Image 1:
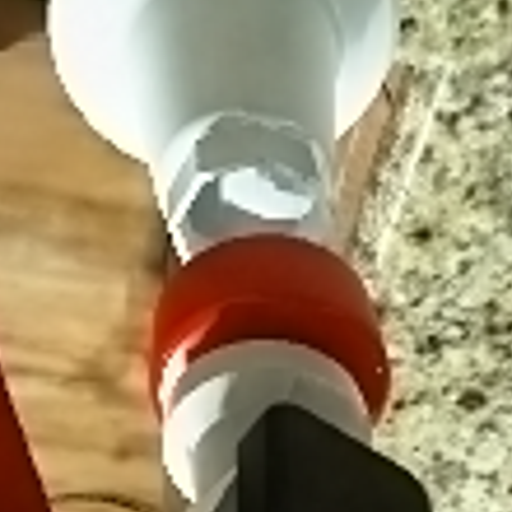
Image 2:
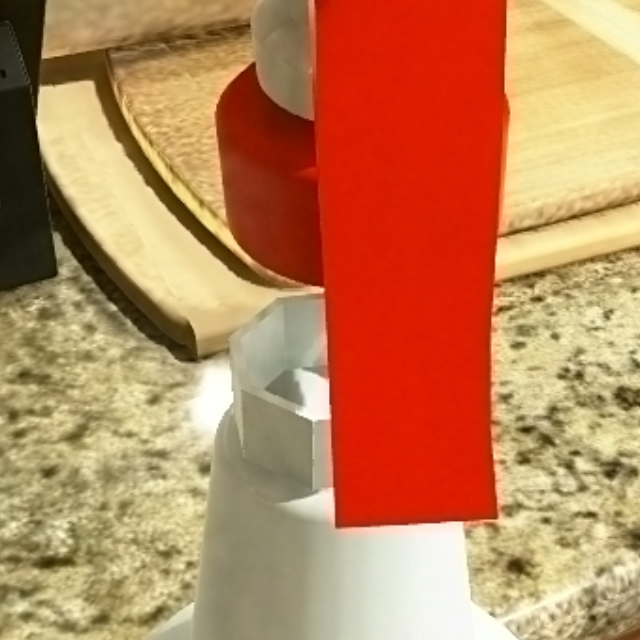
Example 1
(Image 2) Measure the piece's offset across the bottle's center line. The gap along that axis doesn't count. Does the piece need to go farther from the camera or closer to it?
Closer to the camera, by 3.2 mm.
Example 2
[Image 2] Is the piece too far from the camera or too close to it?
Too far from the camera, by 3.2 mm.
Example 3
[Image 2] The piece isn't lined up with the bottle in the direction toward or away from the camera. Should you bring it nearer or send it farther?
Nearer
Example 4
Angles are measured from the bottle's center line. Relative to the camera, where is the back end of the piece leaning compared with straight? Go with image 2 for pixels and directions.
Toward the camera
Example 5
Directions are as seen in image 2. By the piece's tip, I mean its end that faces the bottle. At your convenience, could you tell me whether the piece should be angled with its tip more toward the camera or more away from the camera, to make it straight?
Toward
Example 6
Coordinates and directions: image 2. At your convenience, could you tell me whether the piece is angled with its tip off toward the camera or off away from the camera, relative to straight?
Away
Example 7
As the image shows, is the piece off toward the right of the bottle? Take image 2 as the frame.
Yes
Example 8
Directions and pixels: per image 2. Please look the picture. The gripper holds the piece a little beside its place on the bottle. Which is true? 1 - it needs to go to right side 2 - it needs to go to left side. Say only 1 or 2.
2
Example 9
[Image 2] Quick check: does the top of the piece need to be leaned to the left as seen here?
No.
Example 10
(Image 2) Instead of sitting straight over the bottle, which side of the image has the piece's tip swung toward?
Right
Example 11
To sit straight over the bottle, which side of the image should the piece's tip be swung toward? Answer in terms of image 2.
Left
